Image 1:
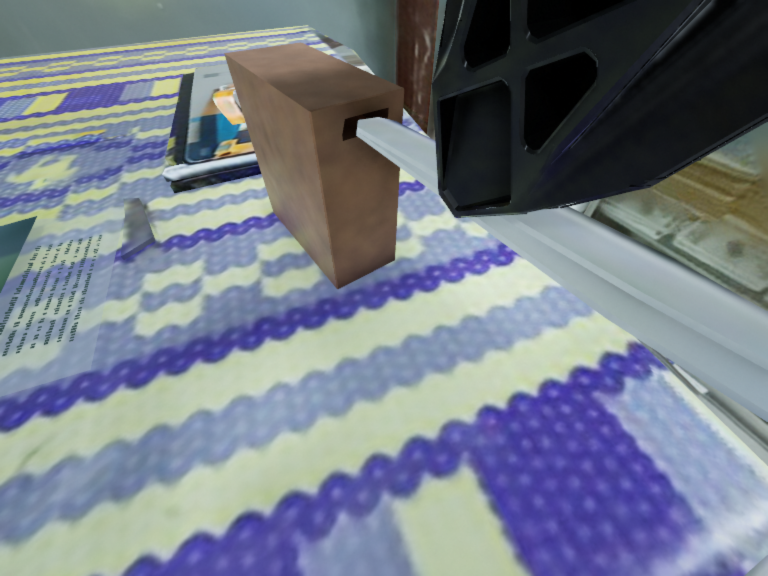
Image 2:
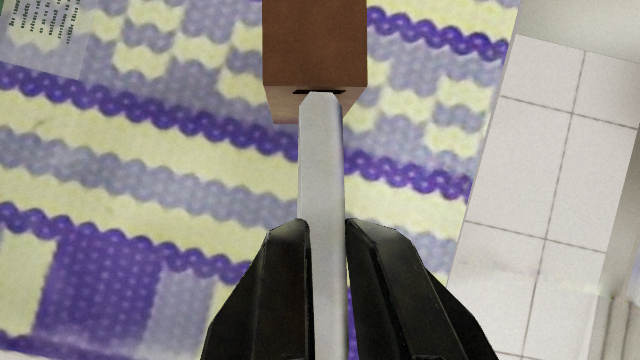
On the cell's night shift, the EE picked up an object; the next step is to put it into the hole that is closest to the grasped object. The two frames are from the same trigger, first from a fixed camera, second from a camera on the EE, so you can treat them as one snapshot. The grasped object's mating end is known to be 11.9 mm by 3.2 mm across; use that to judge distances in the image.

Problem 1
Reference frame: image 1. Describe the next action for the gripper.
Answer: Turn the object 5.3 degrees counterclockwise, as seen from its back end. Then push it straight in.
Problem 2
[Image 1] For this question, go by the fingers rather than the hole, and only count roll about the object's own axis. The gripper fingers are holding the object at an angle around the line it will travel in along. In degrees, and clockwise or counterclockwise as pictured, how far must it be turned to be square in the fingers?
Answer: 5.7 degrees, counterclockwise
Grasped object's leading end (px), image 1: (367,122)
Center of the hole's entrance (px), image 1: (365,124)
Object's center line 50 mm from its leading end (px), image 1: (548,232)
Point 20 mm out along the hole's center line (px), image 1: (420,156)
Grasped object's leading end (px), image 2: (320,92)
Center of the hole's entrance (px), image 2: (318,92)
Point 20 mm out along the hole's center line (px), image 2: (319,169)
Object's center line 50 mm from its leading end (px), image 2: (321,289)
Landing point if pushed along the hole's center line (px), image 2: (320,91)
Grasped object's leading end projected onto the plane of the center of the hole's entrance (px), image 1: (367,122)
